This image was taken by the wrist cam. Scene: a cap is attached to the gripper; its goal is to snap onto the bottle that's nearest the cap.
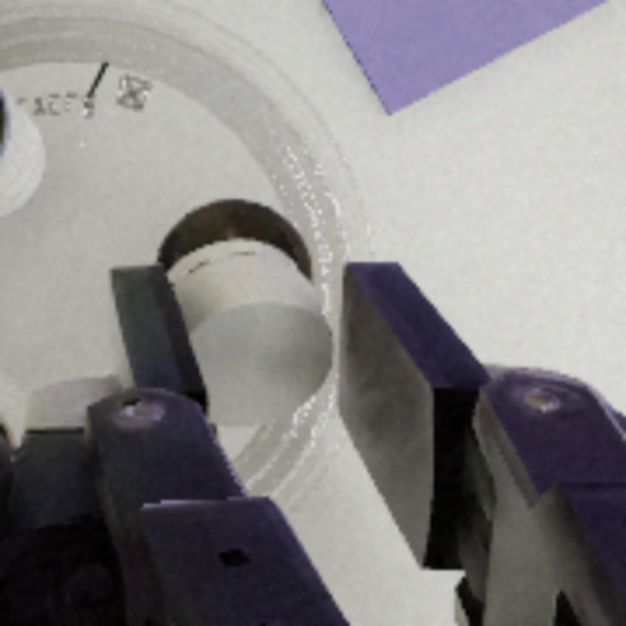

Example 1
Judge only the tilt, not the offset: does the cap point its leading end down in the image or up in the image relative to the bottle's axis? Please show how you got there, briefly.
Leading end at [227, 301]
10 mm back along its center line: [246, 349]
If it were straight, that would be at [229, 300]
The difference has a component of 48.8 px down in the image
At about 7.87 px/mm, that's 48.8 / 7.87 = 6.2 mm
Its rear end leans asin(6.2 / 10) = 38° that way, so its leading end points up in the image
Answer: up

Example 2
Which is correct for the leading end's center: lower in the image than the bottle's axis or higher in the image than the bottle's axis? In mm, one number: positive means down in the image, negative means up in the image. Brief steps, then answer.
Leading end at [227, 301], bottle at [235, 275]
Gap along the axis ≈ 14.4 mm
Pushed straight on, it lands at [224, 301]
Its miss has a component of 26.2 px down in the image
Scale that way ≈ 6.89 px/mm
Offset = 26.2 / 6.89 = 3.8 mm
Answer: +3.8

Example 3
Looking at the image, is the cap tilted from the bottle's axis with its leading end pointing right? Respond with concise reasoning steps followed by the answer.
Leading end at [227, 301]
10 mm back along its center line: [246, 349]
If it were straight, that would be at [229, 300]
The difference has a component of 16.9 px right
At about 7.95 px/mm, that's 16.9 / 7.95 = 2.1 mm
Its rear end leans asin(2.1 / 10) = 12° that way, so its leading end points left
Answer: no
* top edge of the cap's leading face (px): [241, 238]
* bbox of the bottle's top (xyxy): [173, 213, 299, 338]
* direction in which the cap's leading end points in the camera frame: [-0.11, -0.56, 0.82]
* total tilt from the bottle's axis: 41°
